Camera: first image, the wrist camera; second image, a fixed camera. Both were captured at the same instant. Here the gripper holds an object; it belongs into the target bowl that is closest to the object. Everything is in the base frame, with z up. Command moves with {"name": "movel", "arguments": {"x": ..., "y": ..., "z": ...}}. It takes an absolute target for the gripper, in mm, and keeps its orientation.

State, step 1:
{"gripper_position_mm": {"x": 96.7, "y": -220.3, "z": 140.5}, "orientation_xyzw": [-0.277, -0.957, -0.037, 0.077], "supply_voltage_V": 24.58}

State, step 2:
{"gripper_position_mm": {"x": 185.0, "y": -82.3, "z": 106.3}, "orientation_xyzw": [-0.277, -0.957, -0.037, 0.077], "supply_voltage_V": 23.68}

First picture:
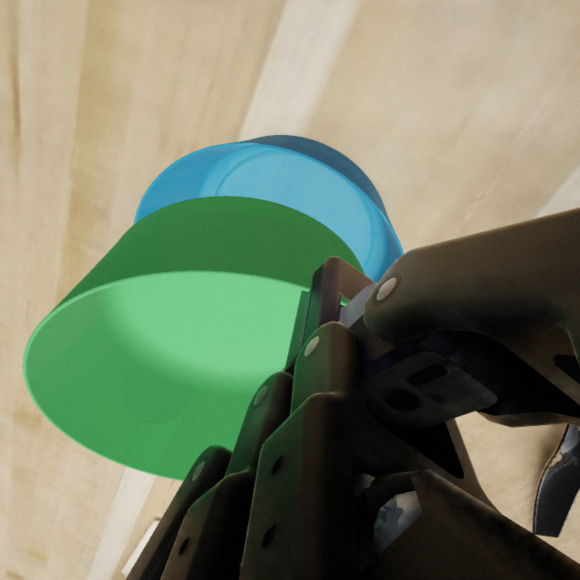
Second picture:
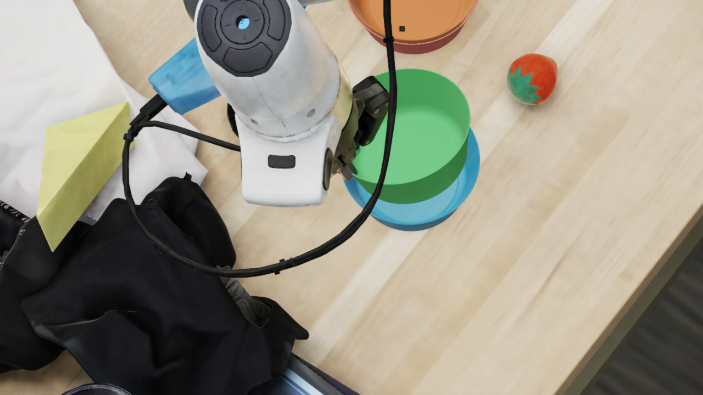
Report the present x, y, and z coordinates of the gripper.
{"x": 185.0, "y": -82.3, "z": 106.3}

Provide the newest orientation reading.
[-0.277, -0.957, -0.037, 0.077]

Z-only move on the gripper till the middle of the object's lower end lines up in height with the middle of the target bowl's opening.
{"name": "movel", "arguments": {"x": 185.0, "y": -82.3, "z": 85.4}}
